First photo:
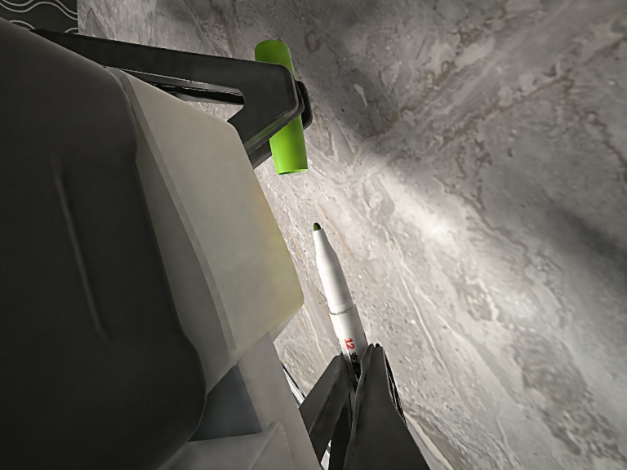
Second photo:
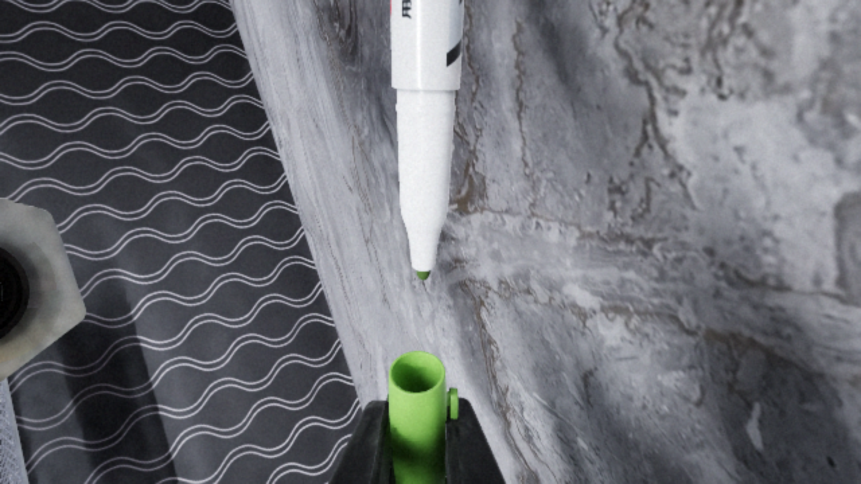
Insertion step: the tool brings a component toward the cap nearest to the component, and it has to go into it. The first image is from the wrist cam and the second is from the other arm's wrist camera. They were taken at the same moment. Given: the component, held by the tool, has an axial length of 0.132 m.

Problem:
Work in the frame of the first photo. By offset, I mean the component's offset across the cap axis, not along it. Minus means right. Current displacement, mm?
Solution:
-4.9 mm
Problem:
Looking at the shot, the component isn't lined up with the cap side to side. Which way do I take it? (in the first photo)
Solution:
Left
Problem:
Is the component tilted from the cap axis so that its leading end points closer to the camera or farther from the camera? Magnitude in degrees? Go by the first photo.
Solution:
farther, 1°
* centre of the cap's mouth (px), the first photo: (292, 171)
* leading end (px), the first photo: (315, 222)
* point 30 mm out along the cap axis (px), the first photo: (307, 256)
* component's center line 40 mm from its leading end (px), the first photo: (348, 328)
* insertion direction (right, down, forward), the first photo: [-0.17, -0.98, -0.09]
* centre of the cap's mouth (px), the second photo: (417, 371)
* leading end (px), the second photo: (423, 280)
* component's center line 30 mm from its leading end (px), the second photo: (425, 104)
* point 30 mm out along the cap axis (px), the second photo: (412, 238)
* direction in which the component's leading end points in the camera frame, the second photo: [-0.02, 0.91, 0.41]
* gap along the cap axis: 18.5 mm
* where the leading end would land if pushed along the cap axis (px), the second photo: (424, 353)
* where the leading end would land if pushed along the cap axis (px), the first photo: (306, 169)
